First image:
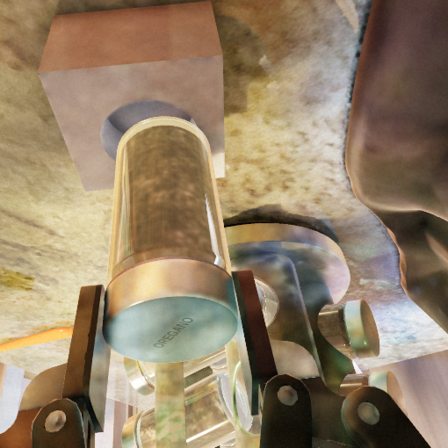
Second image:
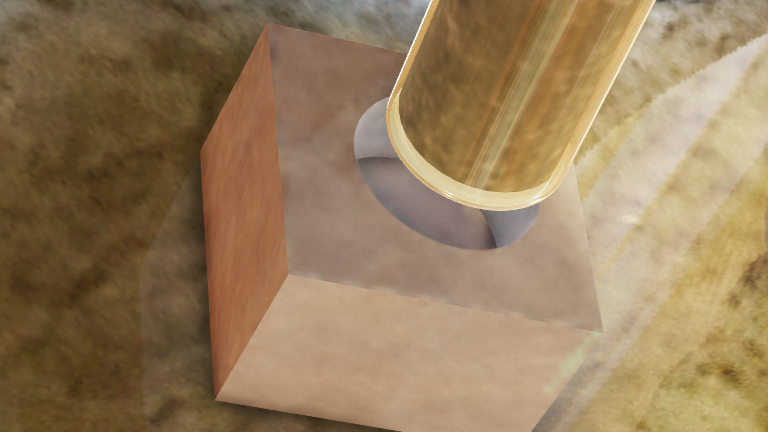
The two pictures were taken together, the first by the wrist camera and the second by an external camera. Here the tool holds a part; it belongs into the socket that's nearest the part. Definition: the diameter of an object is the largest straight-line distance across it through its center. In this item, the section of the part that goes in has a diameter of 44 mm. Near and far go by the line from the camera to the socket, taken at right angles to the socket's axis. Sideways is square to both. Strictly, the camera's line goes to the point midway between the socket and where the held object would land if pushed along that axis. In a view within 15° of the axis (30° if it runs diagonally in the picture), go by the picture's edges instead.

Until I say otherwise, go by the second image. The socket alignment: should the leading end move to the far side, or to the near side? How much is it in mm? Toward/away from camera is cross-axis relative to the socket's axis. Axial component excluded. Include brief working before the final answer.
The second image: leading end at (474, 143), socket at (447, 169)
The first image: leading end at (164, 151), socket at (150, 138)
Let g be the gap along the axis, d the offset away from the second image's camera, and s the offset to the right in the second image
s ≈ 1.9 mm
In the second image it looks 8.3 mm out along the axis: 0.75 g + 0.67 d = 8.3
In the first image it looks 6.5 mm across the axis (right is positive): 0.93 d - 0.37 s = 6.5
Solving: g = 4.1 mm, d = 7.7 mm
Answer: near side, 7.7 mm

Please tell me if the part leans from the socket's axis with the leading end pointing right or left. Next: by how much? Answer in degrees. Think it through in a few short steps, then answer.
Leading end at (474, 143)
30 mm back along its center line: (516, 53)
If it were straight, that would be at (528, 57)
The difference has a component of 12.4 px left
At about 4.51 px/mm, that's 12.4 / 4.51 = 2.7 mm
Its back end leans asin(2.7 / 30) = 5° that way, so its leading end points right
Answer: right, 5°

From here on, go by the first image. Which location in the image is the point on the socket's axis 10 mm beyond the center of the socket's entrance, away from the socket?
(150, 153)

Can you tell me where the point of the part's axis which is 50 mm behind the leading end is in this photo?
(167, 232)

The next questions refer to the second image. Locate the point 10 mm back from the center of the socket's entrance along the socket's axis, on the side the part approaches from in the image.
(465, 141)

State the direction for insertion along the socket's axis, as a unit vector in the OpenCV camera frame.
[-0.38, 0.62, 0.69]

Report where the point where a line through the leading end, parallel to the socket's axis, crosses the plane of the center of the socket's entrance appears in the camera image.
(466, 155)

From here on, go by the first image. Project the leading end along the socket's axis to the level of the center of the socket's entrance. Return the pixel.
(163, 145)

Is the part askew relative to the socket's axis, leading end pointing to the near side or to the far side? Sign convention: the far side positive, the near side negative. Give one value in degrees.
+6

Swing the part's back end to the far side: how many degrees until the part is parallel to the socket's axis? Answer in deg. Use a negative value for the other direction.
+6

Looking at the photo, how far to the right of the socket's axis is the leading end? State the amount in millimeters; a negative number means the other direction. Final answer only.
+6.4
